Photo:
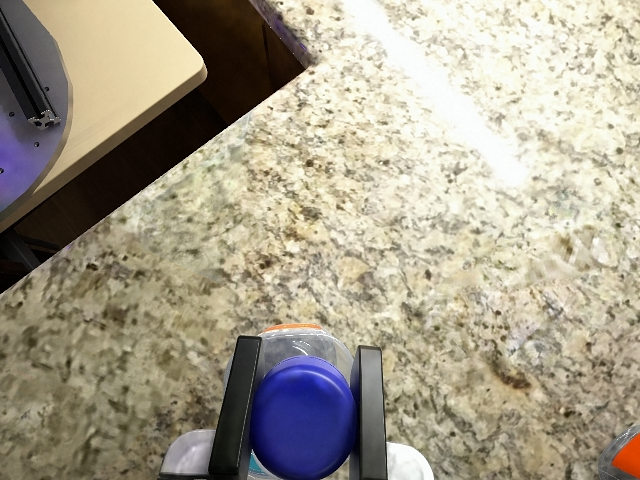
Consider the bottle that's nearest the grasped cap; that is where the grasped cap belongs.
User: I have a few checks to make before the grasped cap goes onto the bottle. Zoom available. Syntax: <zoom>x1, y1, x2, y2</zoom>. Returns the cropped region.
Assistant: <zoom>210, 240, 450, 480</zoom>
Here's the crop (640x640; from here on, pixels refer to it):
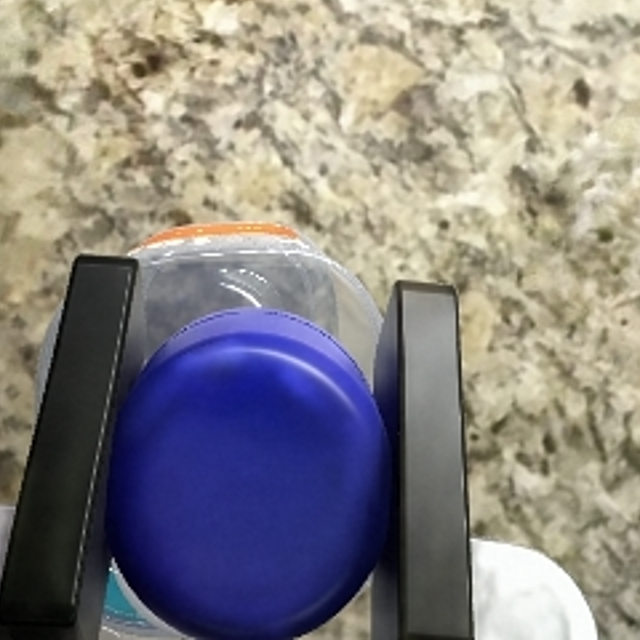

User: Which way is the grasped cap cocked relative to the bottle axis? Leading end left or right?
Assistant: Right
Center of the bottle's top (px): (209,531)
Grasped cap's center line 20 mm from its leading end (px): (247,489)
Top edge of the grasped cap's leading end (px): (251,306)
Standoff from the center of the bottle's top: 7.1 mm
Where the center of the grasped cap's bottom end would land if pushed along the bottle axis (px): (250,427)

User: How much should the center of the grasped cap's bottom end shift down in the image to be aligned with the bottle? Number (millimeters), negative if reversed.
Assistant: 12.3
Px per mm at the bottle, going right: 8.0
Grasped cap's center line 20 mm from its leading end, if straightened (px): (252,488)
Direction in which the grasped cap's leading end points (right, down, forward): [-0.02, 0.17, 0.99]
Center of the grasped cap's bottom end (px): (251,440)

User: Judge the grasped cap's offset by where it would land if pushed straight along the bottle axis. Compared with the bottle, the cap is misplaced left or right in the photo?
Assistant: Right
